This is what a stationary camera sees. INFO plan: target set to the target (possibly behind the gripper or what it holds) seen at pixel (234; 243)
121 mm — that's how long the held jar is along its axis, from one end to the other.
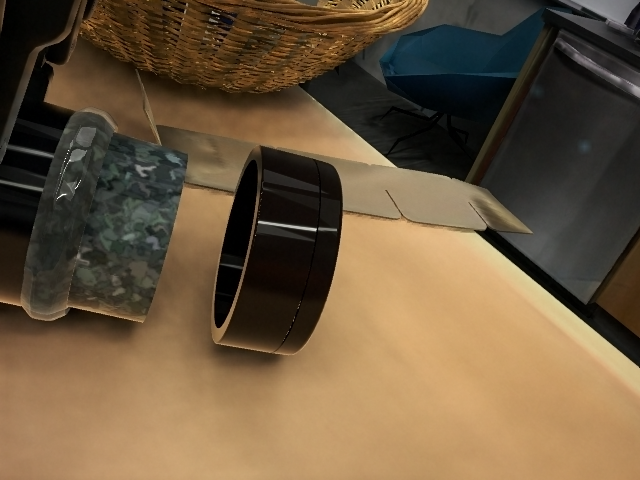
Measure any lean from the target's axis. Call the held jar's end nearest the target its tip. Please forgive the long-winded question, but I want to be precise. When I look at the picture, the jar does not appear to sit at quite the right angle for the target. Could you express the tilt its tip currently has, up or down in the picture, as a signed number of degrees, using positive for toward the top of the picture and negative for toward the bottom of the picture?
-3°

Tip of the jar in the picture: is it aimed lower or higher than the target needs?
lower

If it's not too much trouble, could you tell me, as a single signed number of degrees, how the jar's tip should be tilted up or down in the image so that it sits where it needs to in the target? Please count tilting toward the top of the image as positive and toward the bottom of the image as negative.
+3°

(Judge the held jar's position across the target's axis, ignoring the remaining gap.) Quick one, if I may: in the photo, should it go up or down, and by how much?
Up, 2.0 mm

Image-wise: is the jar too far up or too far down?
Too far down
